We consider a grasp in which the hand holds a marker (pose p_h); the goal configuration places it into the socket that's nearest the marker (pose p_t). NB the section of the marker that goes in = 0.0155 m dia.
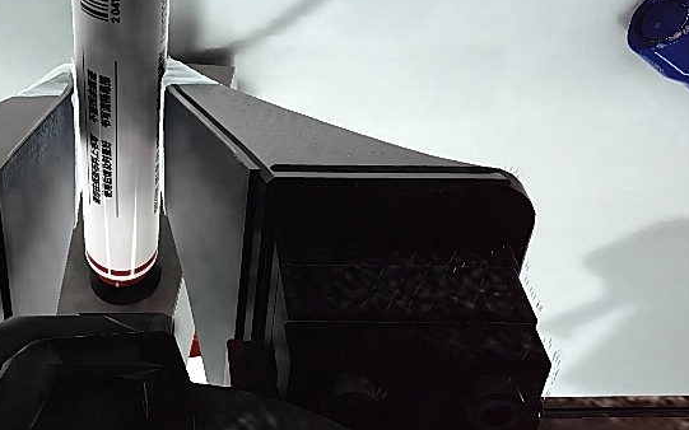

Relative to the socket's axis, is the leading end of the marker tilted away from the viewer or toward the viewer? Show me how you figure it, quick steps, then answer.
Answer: Leading end at [121, 264]
50 mm back along its center line: [120, 121]
If it were straight, that would be at [76, 118]
The difference has a component of 13.2 px toward the viewer
At about 4.23 px/mm, that's 13.2 / 4.23 = 3.1 mm
Its rear end leans asin(3.1 / 50) = 4° that way, so its leading end points away from the viewer
So: Away
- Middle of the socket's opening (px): [125, 273]
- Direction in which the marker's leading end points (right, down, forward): [0.03, 0.54, 0.84]
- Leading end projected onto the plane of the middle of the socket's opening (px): [124, 274]
